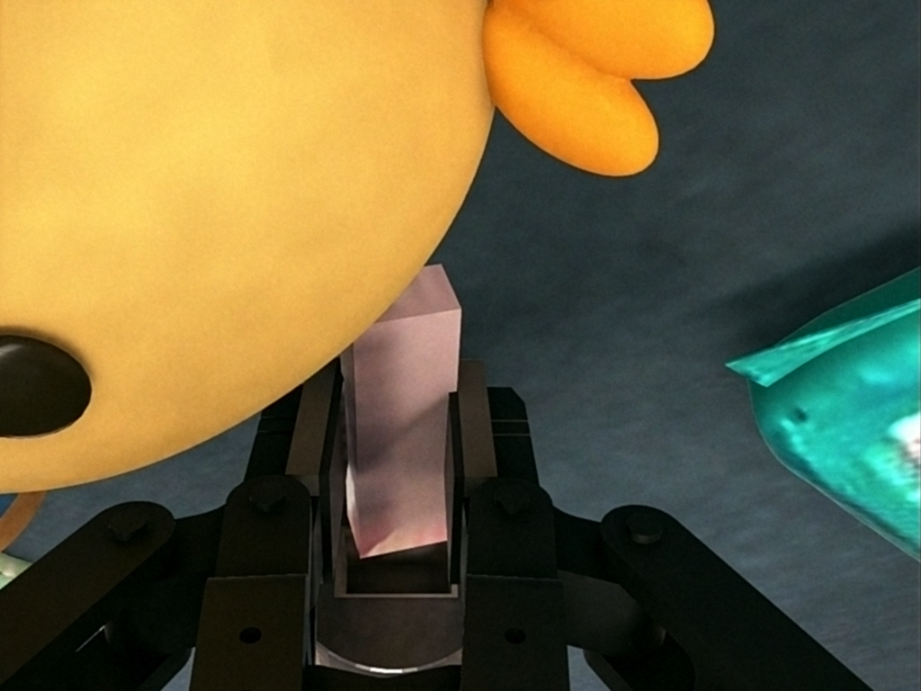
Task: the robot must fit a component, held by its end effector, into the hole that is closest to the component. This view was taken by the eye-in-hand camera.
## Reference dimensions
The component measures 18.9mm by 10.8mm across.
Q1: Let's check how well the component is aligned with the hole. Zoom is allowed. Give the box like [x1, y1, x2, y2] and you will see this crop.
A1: [230, 260, 660, 690]
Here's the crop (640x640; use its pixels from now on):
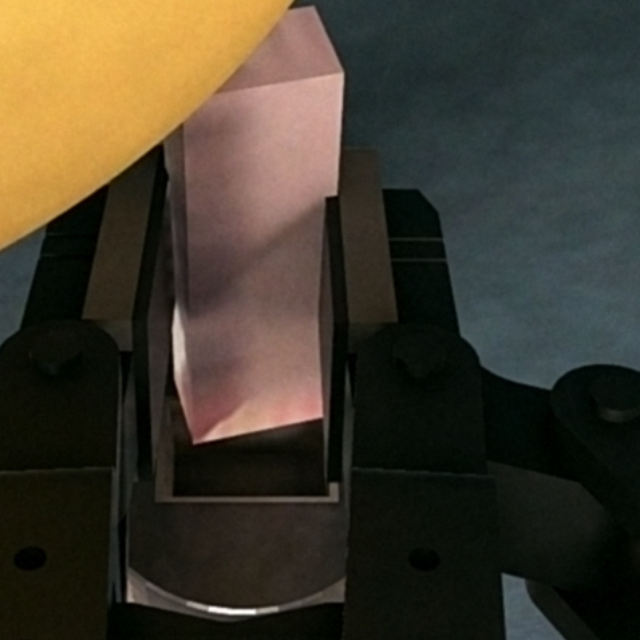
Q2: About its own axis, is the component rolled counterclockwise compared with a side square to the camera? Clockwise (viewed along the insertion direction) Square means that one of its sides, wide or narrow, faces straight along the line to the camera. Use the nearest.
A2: yes
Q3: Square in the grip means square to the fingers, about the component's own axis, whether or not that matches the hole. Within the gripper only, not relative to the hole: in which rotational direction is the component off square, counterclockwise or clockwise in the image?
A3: Counterclockwise
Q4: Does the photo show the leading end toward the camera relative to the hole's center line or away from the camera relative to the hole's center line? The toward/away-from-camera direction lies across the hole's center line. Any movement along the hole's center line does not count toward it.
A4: away
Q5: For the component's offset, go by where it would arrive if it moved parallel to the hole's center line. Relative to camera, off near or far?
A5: Far
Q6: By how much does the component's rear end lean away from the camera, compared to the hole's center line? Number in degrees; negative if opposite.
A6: 5
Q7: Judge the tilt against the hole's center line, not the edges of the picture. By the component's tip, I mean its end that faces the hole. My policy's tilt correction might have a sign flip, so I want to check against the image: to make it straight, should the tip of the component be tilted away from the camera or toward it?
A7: The tip should be tilted away from the camera.
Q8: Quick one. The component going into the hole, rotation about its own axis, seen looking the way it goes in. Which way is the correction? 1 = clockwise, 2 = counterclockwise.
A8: 1
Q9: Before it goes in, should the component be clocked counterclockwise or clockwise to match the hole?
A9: clockwise
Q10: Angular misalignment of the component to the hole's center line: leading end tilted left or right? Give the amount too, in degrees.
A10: left, 1°
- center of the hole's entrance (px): x=247, y=447
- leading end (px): x=250, y=400
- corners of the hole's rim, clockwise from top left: x=168, y=400, x=328, y=400, x=329, y=496, x=162, y=497
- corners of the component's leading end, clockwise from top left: x=174, y=383, x=304, y=354, x=326, y=416, x=192, y=448
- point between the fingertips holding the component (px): x=246, y=241
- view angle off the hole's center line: 26°
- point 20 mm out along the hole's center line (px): x=245, y=376
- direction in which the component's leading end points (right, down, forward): [-0.05, 0.69, 0.72]
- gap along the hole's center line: 2.7 mm
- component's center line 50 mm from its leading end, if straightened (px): x=244, y=187
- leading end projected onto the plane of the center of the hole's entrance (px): x=250, y=409
